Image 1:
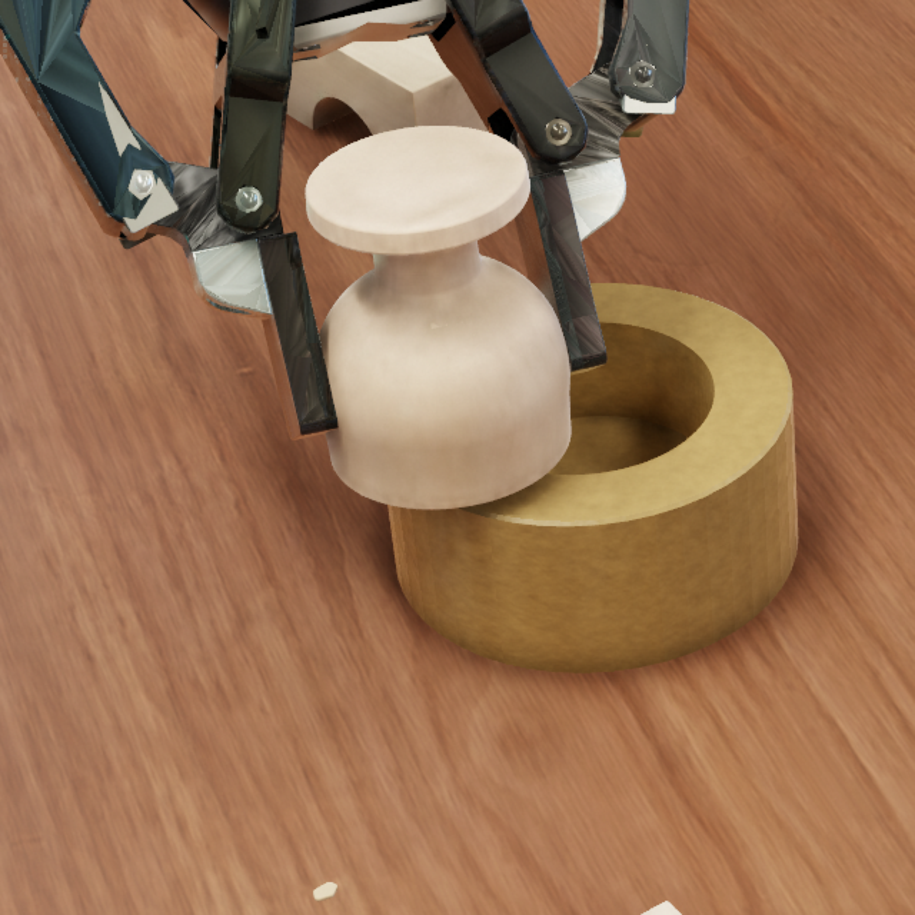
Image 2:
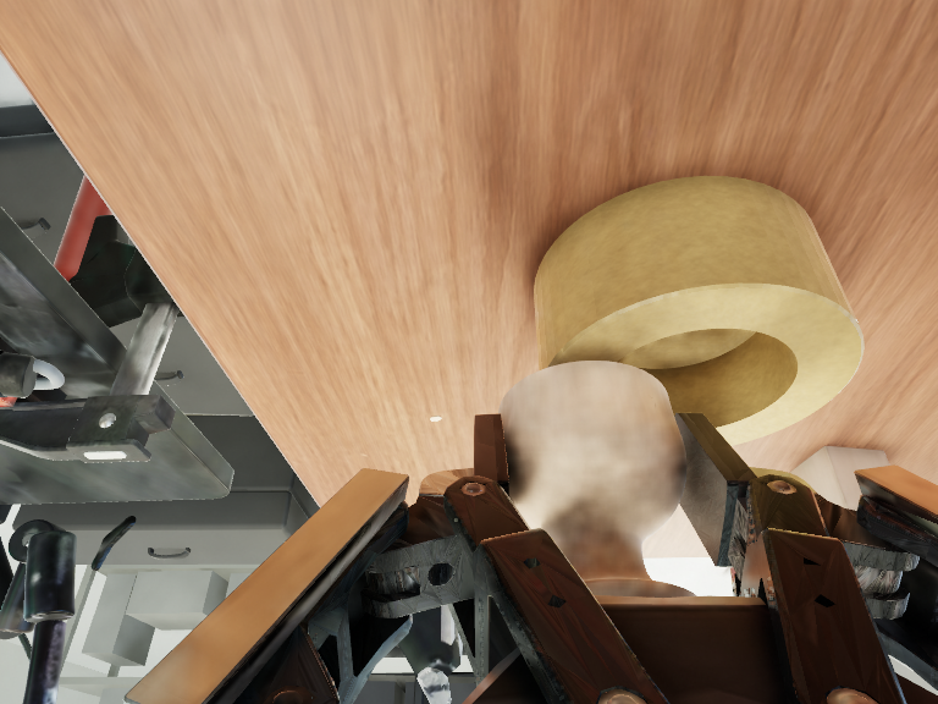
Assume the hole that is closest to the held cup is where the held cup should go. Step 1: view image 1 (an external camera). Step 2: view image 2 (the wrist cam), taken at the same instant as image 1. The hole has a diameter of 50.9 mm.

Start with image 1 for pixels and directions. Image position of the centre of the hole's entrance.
(583, 396)
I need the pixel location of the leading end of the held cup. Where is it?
(450, 442)
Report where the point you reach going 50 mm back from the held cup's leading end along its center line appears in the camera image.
(420, 213)
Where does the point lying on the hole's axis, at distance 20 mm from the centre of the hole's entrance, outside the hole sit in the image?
(576, 310)
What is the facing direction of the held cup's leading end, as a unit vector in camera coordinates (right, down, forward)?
[0.11, 0.83, 0.54]
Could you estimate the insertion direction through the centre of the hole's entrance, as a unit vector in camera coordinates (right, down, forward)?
[0.09, 0.80, 0.59]
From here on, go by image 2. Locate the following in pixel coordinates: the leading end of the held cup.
(582, 411)
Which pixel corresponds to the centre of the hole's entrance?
(693, 387)
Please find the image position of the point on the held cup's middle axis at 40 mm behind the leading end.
(599, 553)
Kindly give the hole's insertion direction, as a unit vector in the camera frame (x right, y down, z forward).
[0.01, -0.81, 0.58]
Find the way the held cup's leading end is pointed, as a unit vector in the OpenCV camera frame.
[0.01, -0.78, 0.63]
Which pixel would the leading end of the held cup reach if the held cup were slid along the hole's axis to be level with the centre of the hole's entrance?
(581, 403)
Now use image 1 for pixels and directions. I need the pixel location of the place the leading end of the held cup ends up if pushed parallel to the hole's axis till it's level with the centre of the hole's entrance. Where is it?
(451, 452)
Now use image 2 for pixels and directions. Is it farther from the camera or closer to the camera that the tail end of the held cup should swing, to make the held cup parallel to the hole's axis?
Farther
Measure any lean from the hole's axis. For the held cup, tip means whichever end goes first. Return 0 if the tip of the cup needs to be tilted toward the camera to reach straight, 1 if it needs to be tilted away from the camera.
0
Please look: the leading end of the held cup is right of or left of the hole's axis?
Left
